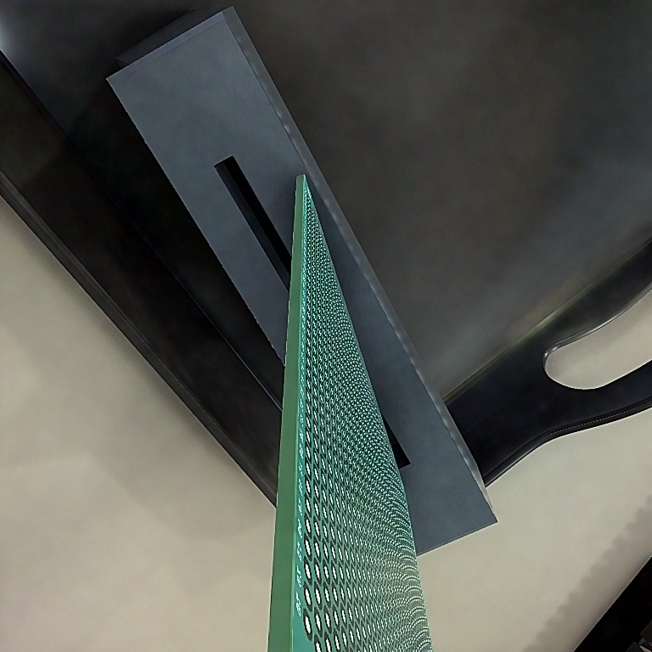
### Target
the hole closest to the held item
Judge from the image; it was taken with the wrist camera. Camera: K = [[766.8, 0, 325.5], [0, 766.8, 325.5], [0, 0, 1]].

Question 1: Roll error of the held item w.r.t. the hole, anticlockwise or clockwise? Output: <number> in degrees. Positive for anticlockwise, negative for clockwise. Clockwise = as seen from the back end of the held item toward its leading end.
-11
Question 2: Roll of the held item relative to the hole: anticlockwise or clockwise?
clockwise
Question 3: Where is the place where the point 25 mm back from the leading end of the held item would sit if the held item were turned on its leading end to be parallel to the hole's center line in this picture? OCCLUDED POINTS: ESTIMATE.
(364, 404)
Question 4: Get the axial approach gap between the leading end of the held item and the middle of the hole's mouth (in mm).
0.4 mm
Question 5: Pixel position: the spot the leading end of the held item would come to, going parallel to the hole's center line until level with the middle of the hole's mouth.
(355, 346)
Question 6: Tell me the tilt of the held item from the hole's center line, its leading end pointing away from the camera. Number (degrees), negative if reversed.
-1
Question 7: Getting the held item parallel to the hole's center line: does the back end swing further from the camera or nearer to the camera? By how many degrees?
nearer, 1°
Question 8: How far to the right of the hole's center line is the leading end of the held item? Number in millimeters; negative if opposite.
+7.0
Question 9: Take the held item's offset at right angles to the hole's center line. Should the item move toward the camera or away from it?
toward
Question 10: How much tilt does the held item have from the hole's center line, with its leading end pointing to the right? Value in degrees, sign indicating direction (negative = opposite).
+1
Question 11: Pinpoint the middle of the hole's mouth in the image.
(321, 328)
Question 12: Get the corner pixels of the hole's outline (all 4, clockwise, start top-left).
(213, 165), (232, 155), (410, 463), (394, 471)
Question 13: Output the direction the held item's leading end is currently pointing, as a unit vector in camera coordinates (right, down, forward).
[-0.02, -0.42, 0.91]
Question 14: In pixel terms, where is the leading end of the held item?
(355, 347)
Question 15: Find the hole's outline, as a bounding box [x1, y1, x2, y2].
[213, 155, 410, 471]
